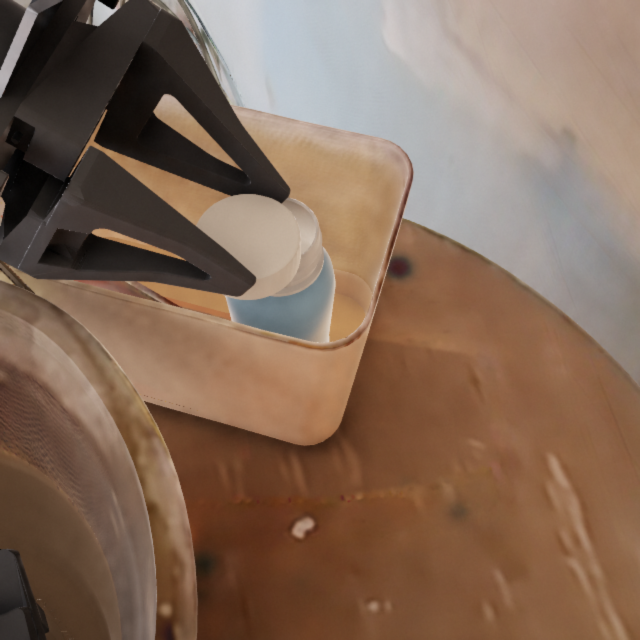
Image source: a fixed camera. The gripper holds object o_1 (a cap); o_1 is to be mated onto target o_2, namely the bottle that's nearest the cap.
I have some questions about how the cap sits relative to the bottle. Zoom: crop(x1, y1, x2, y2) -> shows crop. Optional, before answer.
crop(160, 150, 420, 410)
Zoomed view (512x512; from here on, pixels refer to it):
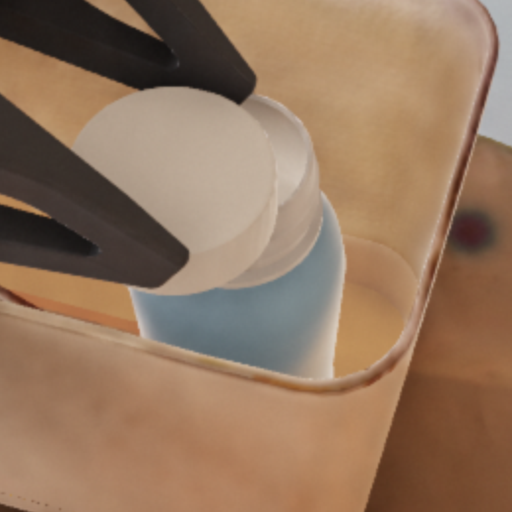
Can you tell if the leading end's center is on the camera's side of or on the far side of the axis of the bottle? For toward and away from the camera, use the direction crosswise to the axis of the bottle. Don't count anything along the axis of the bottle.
camera's side
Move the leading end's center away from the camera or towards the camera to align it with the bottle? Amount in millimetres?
12.9 mm away
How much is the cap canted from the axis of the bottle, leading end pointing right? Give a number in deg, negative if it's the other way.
-1
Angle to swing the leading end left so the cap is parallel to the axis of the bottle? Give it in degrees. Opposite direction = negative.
-1
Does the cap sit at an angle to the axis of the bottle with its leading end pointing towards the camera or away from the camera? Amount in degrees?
1° away
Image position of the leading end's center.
[174, 208]
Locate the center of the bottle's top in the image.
[229, 155]
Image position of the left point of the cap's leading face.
[71, 215]
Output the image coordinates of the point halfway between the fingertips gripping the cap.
[210, 182]
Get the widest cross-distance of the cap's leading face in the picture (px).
206
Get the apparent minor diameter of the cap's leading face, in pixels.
169
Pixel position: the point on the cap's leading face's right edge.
[277, 201]
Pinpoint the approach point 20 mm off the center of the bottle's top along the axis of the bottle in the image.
[225, 93]
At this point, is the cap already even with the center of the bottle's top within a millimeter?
yes
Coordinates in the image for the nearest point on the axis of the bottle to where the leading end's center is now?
[229, 152]
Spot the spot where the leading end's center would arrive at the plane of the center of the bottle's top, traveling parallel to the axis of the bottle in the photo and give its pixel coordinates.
[175, 211]
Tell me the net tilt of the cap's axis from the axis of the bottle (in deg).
1
